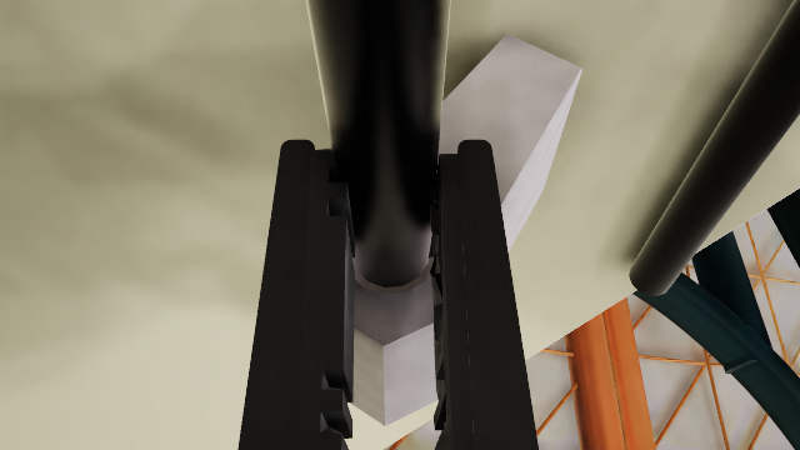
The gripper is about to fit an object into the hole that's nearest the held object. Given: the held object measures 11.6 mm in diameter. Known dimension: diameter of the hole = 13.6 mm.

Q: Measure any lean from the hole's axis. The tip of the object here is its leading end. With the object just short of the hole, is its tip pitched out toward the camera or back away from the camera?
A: Back away from the camera
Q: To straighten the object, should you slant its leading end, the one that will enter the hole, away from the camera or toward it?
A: toward
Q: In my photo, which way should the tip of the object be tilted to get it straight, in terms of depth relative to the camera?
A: Toward the camera
